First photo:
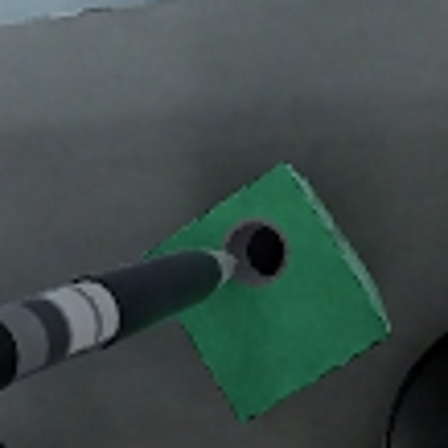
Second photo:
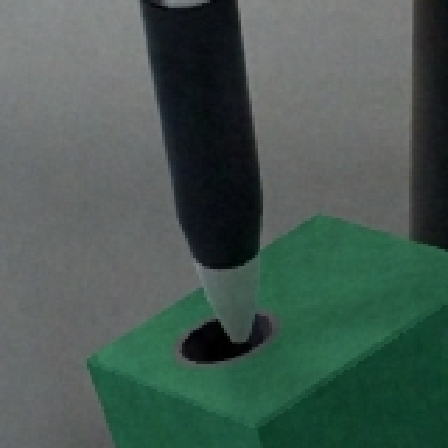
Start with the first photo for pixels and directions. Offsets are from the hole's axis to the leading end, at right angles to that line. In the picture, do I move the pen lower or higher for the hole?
Move it higher in the picture.
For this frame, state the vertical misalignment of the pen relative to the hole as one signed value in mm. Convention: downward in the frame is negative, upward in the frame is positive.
-2 mm
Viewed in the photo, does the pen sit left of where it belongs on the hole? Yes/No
Yes
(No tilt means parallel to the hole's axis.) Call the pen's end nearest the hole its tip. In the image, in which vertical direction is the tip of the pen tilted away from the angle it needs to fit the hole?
Up
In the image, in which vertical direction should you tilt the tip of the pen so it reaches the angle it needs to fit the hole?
Down
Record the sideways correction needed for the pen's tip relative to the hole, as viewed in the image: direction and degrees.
Left, 14°
